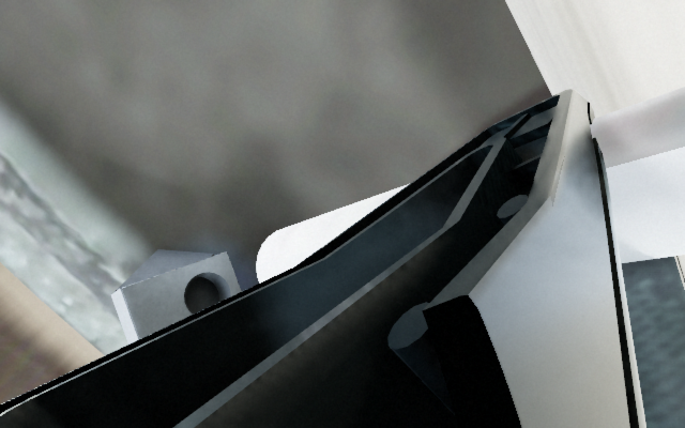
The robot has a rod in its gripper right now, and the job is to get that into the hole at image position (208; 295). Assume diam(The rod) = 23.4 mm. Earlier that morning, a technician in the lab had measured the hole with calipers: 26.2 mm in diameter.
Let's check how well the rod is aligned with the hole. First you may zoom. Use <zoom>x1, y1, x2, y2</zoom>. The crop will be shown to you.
<zoom>70, 70, 420, 420</zoom>
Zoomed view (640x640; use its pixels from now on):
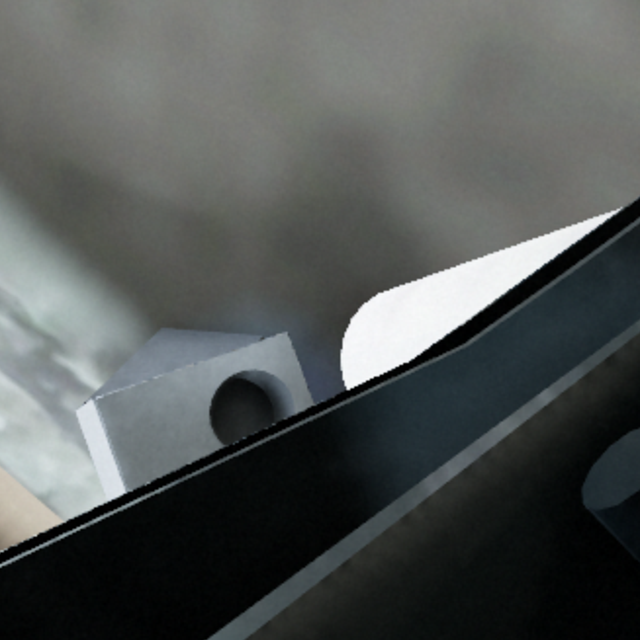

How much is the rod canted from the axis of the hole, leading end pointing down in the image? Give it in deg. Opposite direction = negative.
-3

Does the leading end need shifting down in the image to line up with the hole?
No
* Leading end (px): (411, 360)
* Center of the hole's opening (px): (253, 412)
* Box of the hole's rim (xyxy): [209, 369, 294, 455]
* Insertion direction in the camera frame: [-0.52, 0.23, 0.82]
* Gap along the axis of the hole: 148 mm
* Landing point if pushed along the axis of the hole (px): (195, 428)
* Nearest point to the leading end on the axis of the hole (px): (501, 336)
